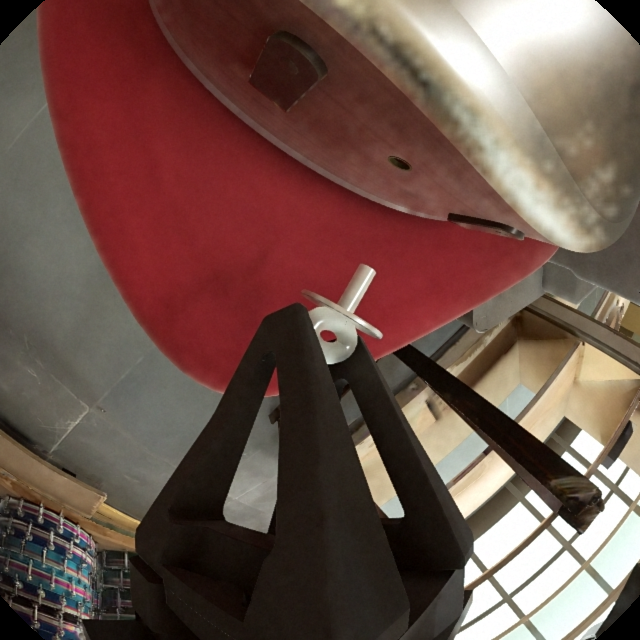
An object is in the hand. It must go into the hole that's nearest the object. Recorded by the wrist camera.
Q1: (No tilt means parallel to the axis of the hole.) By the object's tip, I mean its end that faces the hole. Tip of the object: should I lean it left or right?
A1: Left.

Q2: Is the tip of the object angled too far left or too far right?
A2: Too far right

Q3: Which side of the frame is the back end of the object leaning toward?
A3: Left

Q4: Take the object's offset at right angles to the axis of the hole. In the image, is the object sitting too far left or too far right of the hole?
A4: Right

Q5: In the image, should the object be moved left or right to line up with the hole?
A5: Left

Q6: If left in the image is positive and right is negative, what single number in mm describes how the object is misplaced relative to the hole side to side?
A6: -5.2 mm

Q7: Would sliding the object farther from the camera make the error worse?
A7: Yes

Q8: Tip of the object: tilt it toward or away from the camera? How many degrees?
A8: Toward, 14°

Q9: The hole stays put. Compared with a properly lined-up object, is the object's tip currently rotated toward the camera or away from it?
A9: The tip is rotated 14° away from the camera.
